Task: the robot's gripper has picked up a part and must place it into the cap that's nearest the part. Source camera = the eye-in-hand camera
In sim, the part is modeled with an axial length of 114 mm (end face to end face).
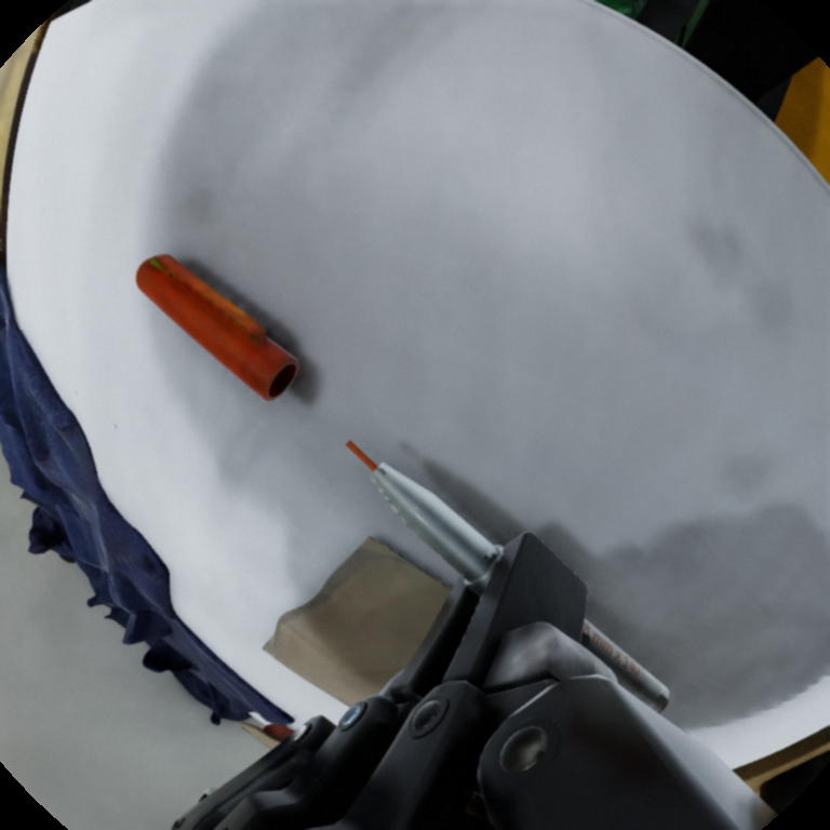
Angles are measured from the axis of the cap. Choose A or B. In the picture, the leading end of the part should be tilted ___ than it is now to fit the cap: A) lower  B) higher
A

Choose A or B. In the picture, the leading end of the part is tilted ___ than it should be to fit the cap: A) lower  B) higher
B

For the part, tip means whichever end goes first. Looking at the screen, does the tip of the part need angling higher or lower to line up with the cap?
Lower

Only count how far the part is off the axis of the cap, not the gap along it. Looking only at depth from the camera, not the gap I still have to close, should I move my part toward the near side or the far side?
Toward the far side.

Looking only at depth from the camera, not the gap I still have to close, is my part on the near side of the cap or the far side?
It's on the near side.
